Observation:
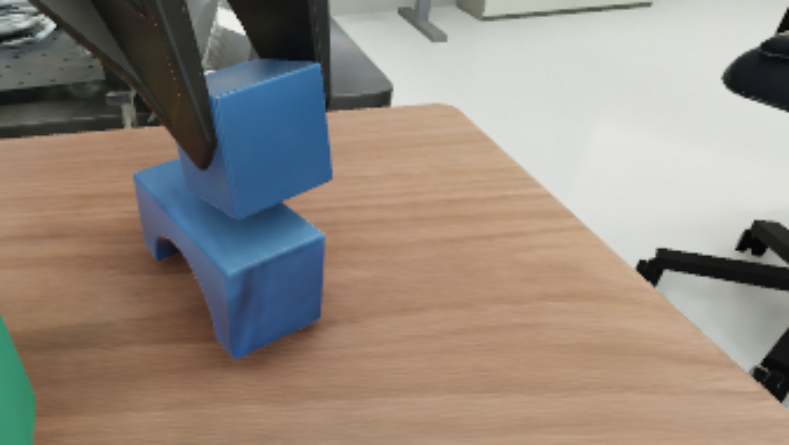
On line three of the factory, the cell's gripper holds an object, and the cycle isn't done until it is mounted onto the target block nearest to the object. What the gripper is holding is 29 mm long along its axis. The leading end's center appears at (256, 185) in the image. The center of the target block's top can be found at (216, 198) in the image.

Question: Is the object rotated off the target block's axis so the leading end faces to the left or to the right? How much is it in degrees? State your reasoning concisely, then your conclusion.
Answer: Leading end at (256, 185)
20 mm back along its center line: (243, 112)
If it were straight, that would be at (254, 115)
The difference has a component of 10.1 px to the left
At about 4.12 px/mm, that's 10.1 / 4.12 = 2.5 mm
Its back end leans asin(2.5 / 20) = 7° that way, so its leading end points to the right
Final answer: 7 degrees right
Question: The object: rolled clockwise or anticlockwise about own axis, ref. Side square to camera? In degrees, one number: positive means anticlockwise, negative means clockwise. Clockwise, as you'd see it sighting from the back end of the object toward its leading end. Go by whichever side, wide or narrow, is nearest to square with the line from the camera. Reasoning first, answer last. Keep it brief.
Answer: Across its leading end, its midline runs from (209, 205) to (300, 168)
Square to the camera, that would run from (203, 195) to (311, 176)
So it's rolled about 29° anticlockwise
Final answer: 29
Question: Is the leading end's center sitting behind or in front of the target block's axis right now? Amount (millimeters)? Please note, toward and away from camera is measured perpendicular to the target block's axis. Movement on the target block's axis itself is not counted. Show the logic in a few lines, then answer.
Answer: Leading end at (256, 185), target block at (216, 198)
Gap along the axis ≈ 6.4 mm
Pushed straight on, it lands at (257, 206)
Its miss has a component of 10.1 px toward the viewer
Scale that way ≈ 1.96 px/mm
Offset = 10.1 / 1.96 = 5.2 mm
Final answer: 5.2 mm in front
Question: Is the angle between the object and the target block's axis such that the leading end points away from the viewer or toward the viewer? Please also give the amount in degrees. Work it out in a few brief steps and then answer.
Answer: If it were straight, the object would be seen about 59° from end-on
It's seen about 67° from end-on
Its back end leans 67 - 59 = 8° away from the viewer, so its leading end points toward the viewer
Final answer: 8 degrees toward
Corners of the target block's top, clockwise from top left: (130, 171), (209, 146), (328, 233), (227, 276)
